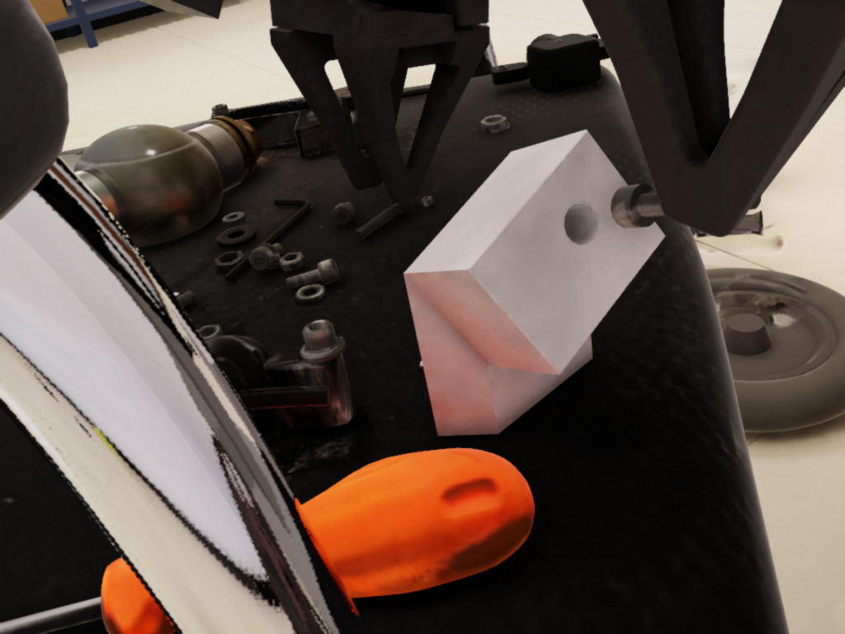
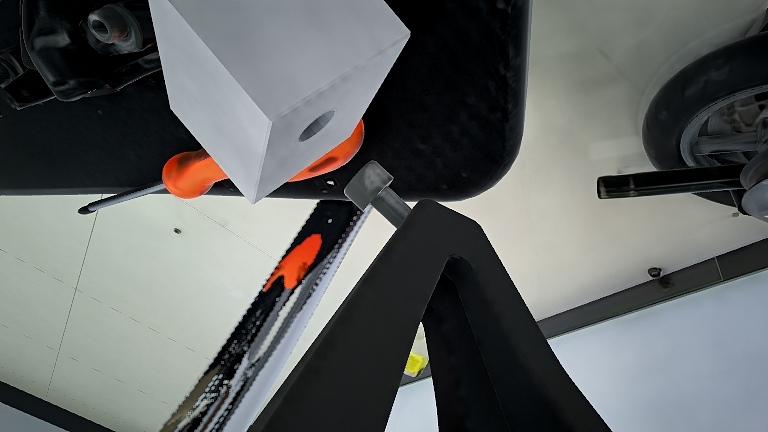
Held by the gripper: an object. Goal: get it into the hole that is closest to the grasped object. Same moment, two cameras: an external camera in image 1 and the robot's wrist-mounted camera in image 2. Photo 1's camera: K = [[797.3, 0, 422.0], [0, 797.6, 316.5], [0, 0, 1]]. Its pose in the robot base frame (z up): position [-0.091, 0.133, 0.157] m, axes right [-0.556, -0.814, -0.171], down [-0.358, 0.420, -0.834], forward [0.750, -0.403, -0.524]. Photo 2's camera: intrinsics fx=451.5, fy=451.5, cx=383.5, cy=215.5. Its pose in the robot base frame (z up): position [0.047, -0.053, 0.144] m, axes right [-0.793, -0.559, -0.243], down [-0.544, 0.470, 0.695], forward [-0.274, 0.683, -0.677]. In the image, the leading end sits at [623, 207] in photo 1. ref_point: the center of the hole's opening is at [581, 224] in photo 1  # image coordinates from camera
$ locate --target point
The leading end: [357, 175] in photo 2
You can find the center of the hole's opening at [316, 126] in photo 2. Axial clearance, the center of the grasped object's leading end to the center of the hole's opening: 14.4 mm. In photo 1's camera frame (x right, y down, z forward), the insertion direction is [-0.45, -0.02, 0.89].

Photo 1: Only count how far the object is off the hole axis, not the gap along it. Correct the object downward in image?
Yes
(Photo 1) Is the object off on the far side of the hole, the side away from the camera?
Yes
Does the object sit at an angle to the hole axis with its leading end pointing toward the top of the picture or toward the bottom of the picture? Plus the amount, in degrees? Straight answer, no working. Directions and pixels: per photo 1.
Up, 3°
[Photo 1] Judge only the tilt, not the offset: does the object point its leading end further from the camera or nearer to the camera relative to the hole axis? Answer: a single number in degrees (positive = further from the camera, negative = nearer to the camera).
-7
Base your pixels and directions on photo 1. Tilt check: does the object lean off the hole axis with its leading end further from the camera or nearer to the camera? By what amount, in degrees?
Nearer, 7°
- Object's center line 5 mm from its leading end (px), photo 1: [641, 205]
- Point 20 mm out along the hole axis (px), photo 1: [638, 216]
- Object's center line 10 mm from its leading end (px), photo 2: [392, 207]
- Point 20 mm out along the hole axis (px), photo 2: [375, 195]
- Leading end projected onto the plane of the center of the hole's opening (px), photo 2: [314, 124]
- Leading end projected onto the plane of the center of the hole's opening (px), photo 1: [583, 213]
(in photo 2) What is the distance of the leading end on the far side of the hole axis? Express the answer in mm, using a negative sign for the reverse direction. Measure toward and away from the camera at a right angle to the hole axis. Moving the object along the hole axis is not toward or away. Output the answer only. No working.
-2.8
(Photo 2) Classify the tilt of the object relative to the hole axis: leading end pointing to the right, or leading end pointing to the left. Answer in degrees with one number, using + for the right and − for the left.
-7
